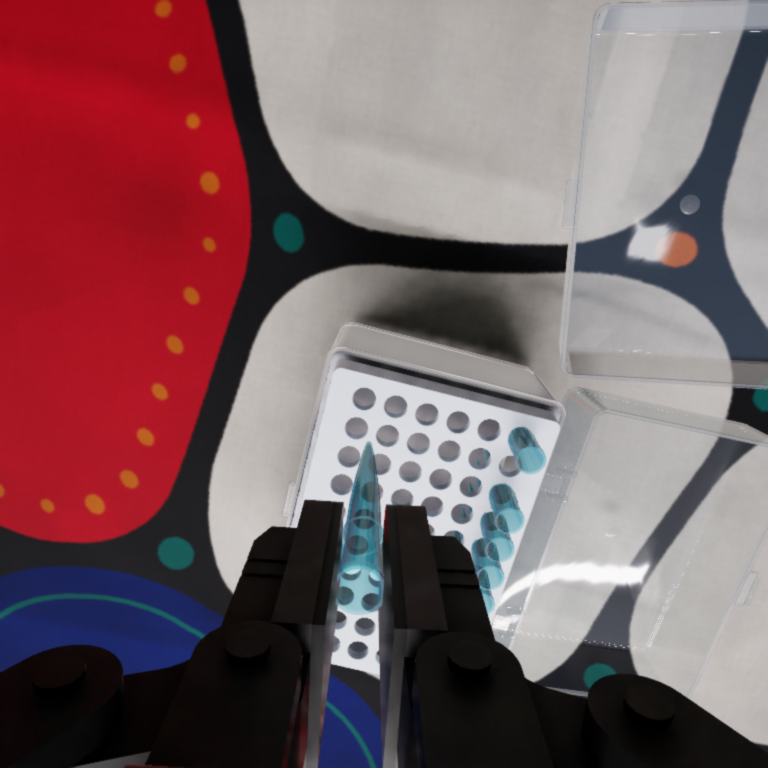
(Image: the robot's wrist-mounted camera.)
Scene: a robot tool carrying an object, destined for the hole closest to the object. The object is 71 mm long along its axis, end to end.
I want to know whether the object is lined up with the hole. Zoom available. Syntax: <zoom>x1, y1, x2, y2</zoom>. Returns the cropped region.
<zoom>280, 330, 460, 510</zoom>
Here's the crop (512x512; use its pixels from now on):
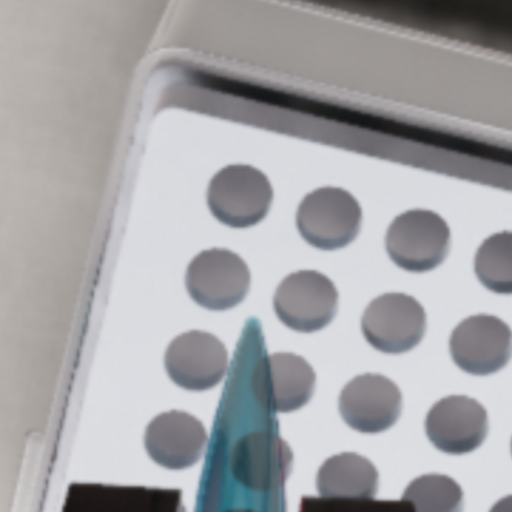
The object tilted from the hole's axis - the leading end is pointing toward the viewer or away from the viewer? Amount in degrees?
away, 2°
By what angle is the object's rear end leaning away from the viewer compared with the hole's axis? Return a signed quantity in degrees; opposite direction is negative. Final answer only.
-2
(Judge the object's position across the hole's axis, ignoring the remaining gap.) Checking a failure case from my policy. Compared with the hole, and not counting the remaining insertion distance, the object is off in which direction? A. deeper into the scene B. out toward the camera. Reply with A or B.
B
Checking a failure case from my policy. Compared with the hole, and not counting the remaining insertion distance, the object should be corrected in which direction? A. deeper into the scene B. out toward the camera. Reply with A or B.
A
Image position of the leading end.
(252, 323)
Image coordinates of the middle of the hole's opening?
(240, 195)
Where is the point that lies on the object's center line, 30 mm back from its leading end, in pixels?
(244, 453)
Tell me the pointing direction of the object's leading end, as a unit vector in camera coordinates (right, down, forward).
[0.00, -0.25, 0.97]
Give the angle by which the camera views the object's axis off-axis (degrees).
20°
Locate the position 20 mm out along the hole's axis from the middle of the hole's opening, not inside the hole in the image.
(231, 255)
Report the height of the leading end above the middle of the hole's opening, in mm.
42 mm
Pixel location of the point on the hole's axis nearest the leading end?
(219, 336)
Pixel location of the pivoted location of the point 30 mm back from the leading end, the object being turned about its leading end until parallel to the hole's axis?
(237, 467)
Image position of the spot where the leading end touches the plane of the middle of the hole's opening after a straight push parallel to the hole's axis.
(267, 184)
